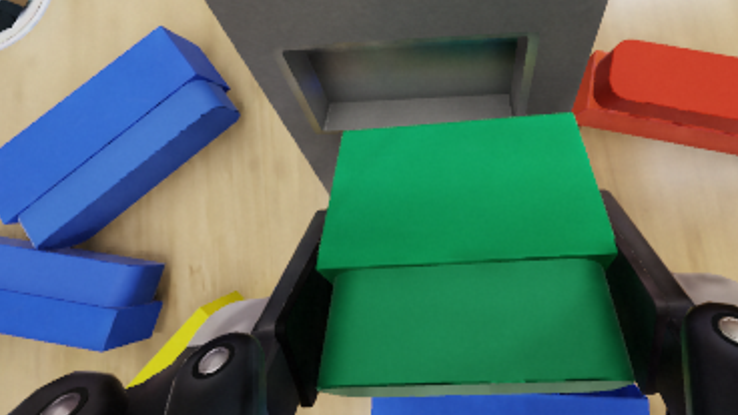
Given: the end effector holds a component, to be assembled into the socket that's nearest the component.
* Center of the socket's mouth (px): (411, 90)
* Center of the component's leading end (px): (459, 154)
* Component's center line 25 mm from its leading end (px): (463, 233)
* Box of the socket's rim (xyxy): [280, 36, 529, 131]
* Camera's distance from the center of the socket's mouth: 11.3 cm
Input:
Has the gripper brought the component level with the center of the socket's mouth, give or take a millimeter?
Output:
No
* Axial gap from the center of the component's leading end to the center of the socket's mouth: 17.1 mm
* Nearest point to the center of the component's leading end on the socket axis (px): (409, 134)
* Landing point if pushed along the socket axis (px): (457, 112)
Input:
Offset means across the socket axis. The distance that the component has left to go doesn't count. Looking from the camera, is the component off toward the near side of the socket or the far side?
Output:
Far side
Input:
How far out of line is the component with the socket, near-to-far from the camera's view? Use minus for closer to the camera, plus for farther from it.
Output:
+10.1 mm
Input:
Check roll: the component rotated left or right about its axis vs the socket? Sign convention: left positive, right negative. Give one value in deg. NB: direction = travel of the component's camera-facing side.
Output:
+2.7
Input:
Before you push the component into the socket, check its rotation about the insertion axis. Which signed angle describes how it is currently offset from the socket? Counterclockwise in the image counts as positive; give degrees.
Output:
+2.7°
